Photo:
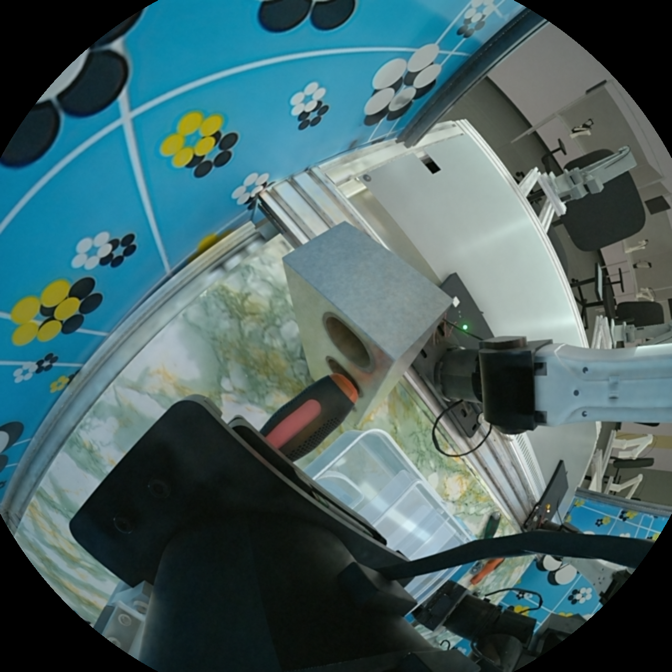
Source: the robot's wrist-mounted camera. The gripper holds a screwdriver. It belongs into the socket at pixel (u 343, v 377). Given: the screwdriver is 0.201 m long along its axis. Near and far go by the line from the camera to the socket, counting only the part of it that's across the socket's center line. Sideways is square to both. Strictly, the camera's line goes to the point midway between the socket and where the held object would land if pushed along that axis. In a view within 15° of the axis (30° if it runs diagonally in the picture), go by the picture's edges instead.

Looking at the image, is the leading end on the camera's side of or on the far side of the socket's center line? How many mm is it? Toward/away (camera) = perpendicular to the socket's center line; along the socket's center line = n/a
Hard to tell from this view: somewhere between 27.0 mm to the camera's side and 16.0 mm to the camera's side. I'd look again from closer, or from another side.

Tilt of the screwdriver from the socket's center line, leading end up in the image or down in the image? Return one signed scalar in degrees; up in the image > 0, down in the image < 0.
0

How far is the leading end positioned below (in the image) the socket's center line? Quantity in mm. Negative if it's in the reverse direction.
4.8

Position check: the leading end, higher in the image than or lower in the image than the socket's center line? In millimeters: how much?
Lower, 4.8 mm

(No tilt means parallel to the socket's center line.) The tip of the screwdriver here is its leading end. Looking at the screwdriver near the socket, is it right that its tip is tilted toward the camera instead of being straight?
Yes

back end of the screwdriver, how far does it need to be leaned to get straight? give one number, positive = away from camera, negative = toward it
-12°

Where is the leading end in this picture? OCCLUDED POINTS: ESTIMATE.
(350, 382)

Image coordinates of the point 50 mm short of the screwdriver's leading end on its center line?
(284, 439)

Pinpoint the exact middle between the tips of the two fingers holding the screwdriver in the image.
(242, 469)

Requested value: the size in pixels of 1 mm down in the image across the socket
1.6

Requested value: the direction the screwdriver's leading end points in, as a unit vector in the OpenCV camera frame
[0.75, -0.66, 0.11]

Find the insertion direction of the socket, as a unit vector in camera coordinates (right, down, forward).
[0.73, -0.60, 0.31]

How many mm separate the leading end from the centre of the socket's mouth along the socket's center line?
3.5 mm

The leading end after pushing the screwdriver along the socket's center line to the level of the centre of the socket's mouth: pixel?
(354, 377)

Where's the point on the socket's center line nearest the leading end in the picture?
(339, 380)
